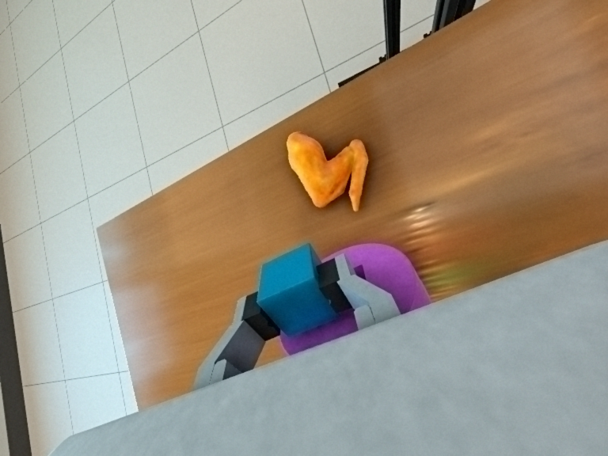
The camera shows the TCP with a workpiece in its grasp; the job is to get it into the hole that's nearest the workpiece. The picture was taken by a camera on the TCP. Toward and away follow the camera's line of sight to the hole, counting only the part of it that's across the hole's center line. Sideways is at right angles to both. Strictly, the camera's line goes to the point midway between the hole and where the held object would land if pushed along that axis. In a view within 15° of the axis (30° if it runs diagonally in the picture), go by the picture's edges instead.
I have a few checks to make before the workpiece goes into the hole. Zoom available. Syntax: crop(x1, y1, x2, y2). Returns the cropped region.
crop(250, 230, 430, 410)
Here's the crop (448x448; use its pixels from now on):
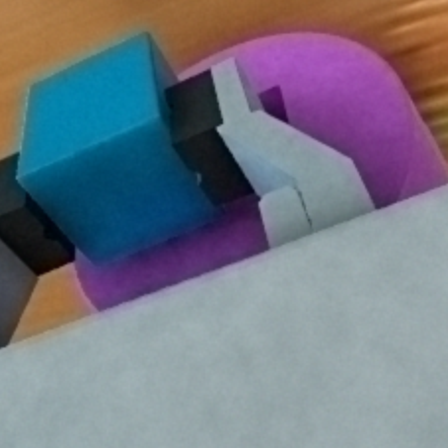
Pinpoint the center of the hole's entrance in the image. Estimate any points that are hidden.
x=221, y=157
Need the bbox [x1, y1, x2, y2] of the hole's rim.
[156, 84, 303, 241]
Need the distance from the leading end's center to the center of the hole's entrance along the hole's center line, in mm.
5 mm
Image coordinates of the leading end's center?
x=153, y=190
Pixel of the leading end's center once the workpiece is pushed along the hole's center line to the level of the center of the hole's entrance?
x=166, y=205
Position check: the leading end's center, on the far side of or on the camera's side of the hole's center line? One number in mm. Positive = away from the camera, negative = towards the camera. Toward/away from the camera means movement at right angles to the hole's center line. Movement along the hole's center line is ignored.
0
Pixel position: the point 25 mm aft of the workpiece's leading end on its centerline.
x=95, y=111
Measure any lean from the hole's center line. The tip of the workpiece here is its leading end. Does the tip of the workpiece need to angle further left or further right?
Further right
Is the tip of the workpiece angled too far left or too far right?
Too far left
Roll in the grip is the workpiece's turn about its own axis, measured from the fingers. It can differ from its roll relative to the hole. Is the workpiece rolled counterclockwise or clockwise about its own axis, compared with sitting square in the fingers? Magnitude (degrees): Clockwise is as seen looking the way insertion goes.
counterclockwise, 1.1°
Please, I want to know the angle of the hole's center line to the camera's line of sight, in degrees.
51.7°
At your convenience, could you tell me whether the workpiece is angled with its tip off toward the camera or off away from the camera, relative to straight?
Away
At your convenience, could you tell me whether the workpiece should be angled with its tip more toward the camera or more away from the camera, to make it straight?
Toward
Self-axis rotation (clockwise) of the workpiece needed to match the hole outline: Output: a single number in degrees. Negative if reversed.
5.5
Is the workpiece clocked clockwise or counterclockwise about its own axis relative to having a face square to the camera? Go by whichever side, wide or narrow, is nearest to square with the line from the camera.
clockwise
